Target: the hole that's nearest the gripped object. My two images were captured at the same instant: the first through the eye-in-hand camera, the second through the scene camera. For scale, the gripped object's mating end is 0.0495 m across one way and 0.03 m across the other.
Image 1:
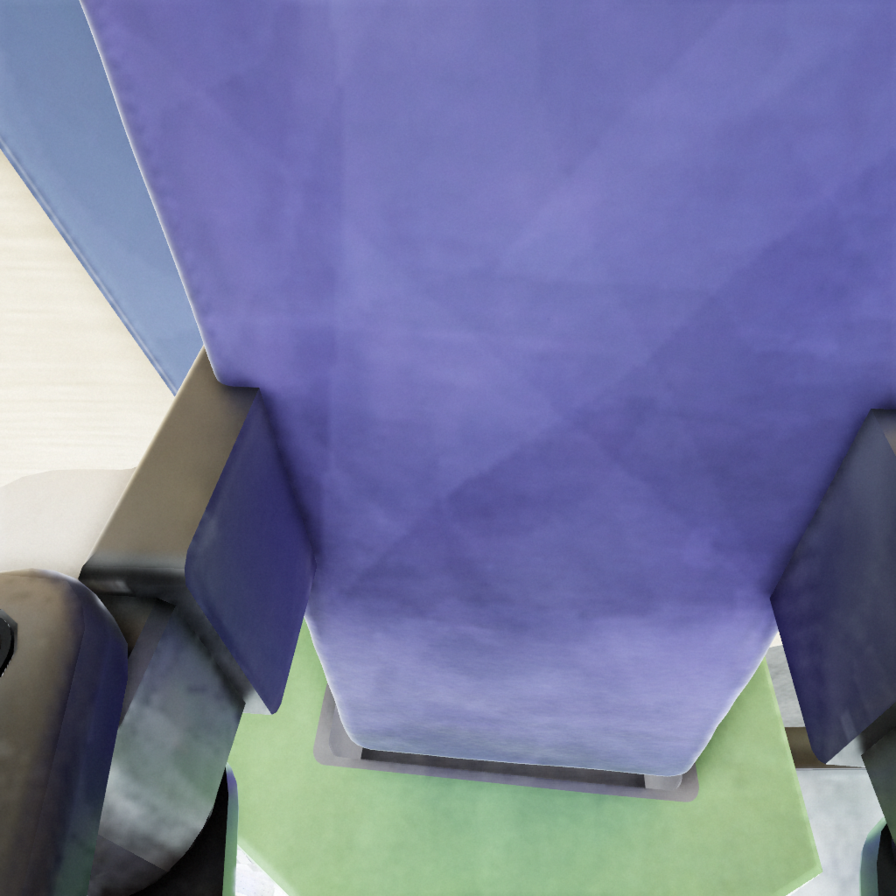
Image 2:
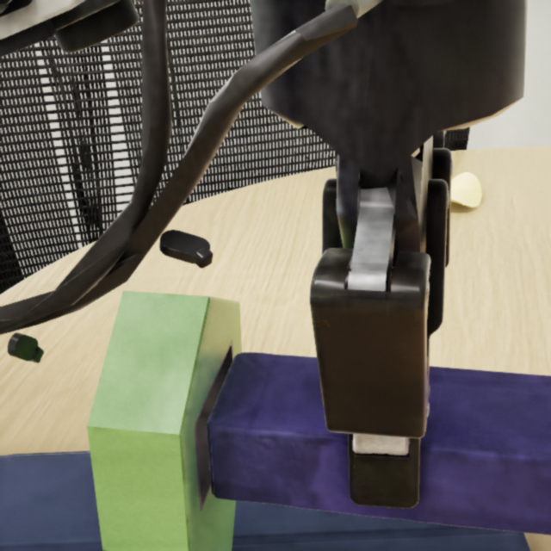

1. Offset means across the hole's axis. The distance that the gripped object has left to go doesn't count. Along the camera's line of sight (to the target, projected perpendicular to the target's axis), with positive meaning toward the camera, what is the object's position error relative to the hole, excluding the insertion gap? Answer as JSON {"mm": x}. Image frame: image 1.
{"mm": 2}
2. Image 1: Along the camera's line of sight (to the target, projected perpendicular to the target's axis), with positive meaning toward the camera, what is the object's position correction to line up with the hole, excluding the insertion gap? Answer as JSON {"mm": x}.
{"mm": -2}
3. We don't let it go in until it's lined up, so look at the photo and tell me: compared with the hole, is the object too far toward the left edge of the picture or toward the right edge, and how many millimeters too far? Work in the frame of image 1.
Toward the right edge, 2 mm
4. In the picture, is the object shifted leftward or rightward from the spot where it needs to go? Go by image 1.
It's shifted rightward.
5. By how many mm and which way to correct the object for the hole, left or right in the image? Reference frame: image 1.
2 mm left
